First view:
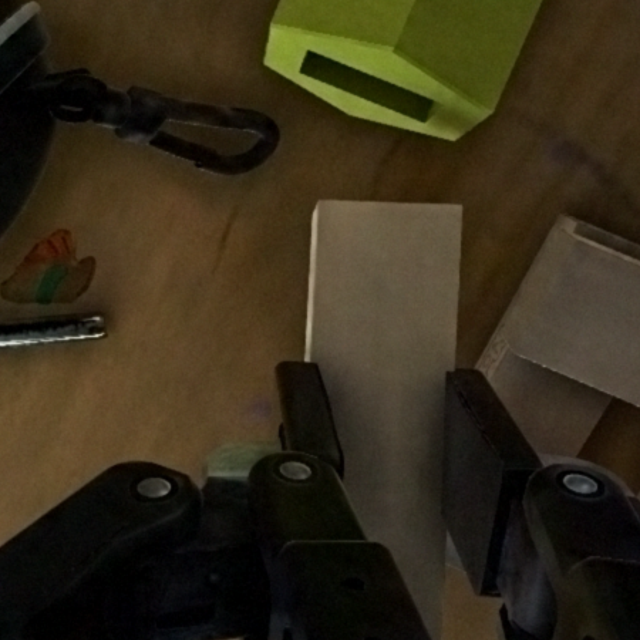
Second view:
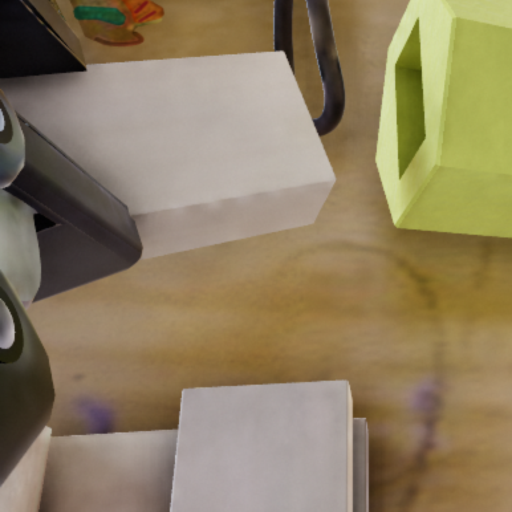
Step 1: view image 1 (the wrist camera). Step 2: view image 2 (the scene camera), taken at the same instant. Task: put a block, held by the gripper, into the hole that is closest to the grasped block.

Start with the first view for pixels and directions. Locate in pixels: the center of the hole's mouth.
(368, 87)

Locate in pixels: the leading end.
(384, 209)

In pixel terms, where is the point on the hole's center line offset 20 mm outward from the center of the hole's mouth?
(323, 192)

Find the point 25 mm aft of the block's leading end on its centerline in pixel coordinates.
(376, 349)

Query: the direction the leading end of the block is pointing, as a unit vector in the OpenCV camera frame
[0.06, -1.00, 0.03]

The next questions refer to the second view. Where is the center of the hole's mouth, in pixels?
(408, 98)

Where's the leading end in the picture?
(299, 138)

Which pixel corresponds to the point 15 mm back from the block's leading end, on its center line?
(202, 151)

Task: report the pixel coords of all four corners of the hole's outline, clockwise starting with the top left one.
(418, 15), (425, 137), (398, 181), (394, 65)

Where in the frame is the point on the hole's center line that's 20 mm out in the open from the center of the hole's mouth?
(292, 80)

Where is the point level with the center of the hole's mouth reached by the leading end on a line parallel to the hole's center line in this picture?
(411, 152)

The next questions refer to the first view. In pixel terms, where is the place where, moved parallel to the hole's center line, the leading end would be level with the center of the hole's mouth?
(426, 111)

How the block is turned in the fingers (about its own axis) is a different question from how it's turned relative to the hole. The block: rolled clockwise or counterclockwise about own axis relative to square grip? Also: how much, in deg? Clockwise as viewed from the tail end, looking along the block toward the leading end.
4° counterclockwise

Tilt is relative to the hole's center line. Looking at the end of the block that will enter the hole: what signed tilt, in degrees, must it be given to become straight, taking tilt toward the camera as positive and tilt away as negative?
2°

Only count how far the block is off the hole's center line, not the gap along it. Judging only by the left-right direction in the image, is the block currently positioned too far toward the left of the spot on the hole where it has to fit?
No

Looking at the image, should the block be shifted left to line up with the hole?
Yes

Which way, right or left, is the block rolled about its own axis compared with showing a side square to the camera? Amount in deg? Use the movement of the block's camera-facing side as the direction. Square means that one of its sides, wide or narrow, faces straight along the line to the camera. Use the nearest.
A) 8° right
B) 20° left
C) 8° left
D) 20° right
A

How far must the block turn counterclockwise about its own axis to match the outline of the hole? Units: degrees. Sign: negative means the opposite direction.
-3

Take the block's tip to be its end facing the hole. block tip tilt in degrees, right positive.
-20
